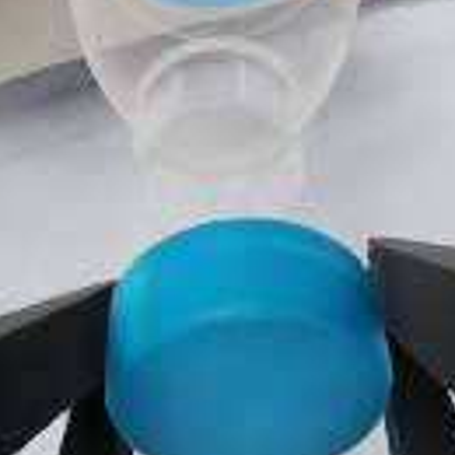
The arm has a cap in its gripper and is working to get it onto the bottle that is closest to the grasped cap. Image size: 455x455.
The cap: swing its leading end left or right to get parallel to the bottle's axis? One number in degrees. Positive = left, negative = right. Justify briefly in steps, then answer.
Leading end at (244, 317)
10 mm back along its center line: (248, 382)
If it were straight, that would be at (248, 382)
The difference has a component of 0.0 px left
At about 8.81 px/mm, that's 0.0 / 8.81 = 0.0 mm
Its tail end leans asin(0.0 / 10) = 0° that way
Answer: 0
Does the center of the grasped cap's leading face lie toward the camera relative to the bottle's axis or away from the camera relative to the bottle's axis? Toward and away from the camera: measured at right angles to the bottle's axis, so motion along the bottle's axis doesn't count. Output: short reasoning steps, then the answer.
Leading end at (244, 317), bottle at (221, 168)
Gap along the axis ≈ 33.7 mm
Pushed straight on, it lands at (234, 152)
Its miss has a component of 15.3 px toward the camera
Scale that way ≈ 5.24 px/mm
Offset = 15.3 / 5.24 = 2.9 mm
Answer: Toward
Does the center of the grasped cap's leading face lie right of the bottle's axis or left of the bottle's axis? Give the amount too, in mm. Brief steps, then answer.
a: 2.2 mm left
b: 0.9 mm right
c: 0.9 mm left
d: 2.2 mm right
Leading end at (244, 317), bottle at (221, 168)
Gap along the axis ≈ 33.7 mm
Pushed straight on, it lands at (234, 152)
Its miss has a component of 14.2 px right
Scale that way ≈ 6.58 px/mm
Offset = 14.2 / 6.58 = 2.2 mm
Answer: d
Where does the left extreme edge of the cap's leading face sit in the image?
(111, 324)
